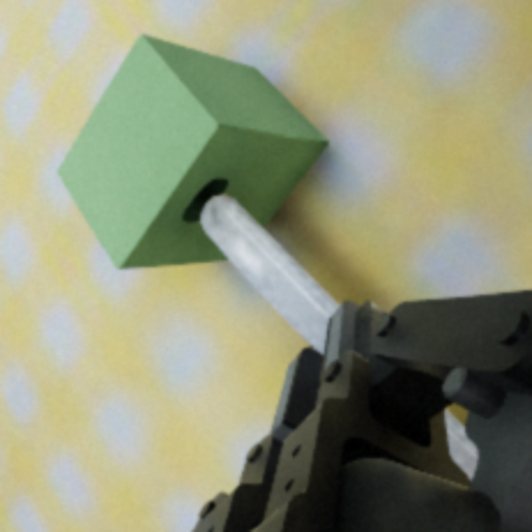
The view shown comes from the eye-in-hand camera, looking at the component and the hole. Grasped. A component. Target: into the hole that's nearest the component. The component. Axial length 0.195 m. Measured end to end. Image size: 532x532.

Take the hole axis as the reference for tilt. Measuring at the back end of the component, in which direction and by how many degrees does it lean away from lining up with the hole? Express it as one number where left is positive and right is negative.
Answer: -2°

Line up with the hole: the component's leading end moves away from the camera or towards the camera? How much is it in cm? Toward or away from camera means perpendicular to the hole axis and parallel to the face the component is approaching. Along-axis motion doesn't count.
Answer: 0.00 cm

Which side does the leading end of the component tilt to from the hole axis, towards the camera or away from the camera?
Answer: towards

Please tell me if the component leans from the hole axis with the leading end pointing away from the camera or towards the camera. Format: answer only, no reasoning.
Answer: towards

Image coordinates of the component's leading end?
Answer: [208, 202]

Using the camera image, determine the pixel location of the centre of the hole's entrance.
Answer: [205, 200]

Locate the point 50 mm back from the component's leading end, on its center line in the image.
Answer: [314, 319]

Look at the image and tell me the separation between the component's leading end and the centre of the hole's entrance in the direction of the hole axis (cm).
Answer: 0.10 cm

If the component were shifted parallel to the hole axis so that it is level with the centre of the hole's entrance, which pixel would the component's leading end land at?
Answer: [206, 199]
